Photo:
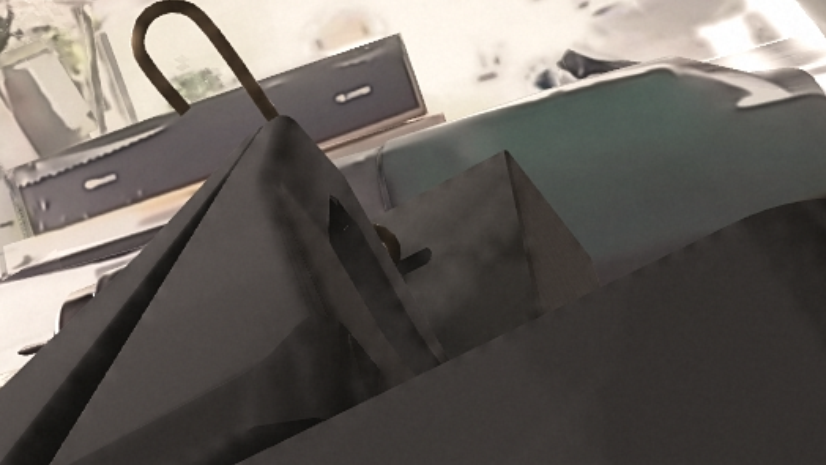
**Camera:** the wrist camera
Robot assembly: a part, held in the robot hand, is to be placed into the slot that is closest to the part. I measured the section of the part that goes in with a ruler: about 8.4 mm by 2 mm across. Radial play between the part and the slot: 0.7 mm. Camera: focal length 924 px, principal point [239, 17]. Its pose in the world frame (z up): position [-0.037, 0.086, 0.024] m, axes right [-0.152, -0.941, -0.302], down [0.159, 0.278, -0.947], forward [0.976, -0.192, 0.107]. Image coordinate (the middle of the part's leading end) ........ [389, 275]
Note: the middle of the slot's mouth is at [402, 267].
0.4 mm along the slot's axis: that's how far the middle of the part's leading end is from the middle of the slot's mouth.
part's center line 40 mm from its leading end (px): [216, 51]
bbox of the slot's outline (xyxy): [373, 247, 431, 287]
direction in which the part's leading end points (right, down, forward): [0.61, 0.79, 0.08]
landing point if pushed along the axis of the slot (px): [390, 277]

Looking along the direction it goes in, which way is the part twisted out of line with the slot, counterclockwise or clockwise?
It's twisted 17° counterclockwise out of line.

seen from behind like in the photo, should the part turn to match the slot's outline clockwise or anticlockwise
clockwise

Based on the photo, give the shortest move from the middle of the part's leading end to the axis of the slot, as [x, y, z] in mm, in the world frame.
[-0.4, -1.9, 0.8]

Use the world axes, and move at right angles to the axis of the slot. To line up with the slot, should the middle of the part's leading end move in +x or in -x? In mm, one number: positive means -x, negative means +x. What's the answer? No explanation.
0.4

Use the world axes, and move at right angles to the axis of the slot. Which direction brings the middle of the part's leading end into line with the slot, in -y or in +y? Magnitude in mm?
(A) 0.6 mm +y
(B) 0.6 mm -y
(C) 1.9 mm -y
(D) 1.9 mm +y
C

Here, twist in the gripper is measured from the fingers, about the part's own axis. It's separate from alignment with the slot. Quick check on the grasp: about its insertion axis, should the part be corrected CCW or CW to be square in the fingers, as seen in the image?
CW

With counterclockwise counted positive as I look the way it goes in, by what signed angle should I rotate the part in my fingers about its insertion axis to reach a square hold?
-13°

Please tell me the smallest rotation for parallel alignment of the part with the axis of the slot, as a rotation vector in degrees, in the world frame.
[-5, -9, 3]

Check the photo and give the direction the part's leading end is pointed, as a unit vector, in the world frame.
[0.12, -0.37, -0.92]

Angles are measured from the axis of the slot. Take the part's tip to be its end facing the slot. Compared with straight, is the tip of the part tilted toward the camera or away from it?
The tip is tilted 11° toward the camera.

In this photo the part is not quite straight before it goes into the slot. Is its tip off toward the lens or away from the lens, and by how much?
Toward the lens, 11°
